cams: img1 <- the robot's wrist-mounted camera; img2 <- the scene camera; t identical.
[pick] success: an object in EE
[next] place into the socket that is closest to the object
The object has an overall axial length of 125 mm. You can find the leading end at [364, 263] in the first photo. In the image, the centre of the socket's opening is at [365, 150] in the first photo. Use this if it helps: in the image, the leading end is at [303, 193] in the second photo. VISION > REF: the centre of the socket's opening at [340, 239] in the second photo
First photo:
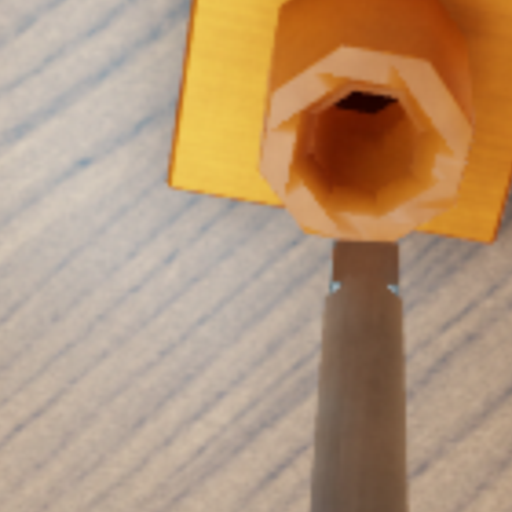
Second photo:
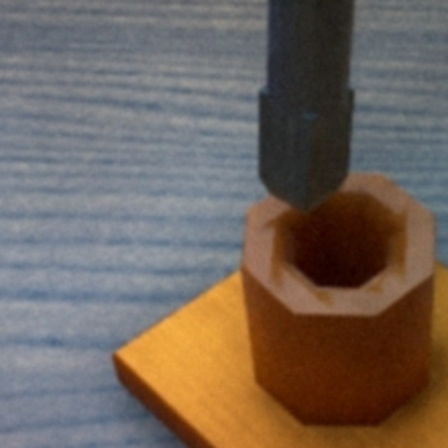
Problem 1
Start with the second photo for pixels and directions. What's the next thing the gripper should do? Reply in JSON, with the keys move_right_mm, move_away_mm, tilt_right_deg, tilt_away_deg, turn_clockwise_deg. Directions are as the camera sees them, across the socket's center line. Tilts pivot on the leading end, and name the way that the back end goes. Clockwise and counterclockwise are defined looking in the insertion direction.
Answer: {"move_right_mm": 4.5, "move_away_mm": 5.6, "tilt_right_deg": -4, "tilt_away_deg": -6, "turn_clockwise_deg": 0}
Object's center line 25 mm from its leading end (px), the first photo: [362, 349]
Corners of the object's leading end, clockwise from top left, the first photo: [336, 234], [394, 237], [391, 291], [334, 289]
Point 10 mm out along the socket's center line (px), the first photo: [364, 187]
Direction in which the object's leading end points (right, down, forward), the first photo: [0.05, -0.56, 0.83]
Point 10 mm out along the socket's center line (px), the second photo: [338, 190]
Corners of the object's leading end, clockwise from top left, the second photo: [262, 193], [299, 167], [343, 192], [306, 220]
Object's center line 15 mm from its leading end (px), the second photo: [307, 96]
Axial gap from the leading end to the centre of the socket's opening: 16 mm
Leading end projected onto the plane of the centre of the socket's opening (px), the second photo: [308, 272]
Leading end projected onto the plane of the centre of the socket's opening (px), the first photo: [364, 202]
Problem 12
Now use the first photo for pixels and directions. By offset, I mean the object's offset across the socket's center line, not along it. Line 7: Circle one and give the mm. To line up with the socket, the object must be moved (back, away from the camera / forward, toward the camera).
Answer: Forward, toward the camera, 7 mm
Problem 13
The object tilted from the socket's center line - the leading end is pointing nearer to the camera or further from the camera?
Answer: Further
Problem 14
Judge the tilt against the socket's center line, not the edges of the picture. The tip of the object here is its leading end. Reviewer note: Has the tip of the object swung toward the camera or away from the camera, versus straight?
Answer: The tip has swung 8° away from the camera.
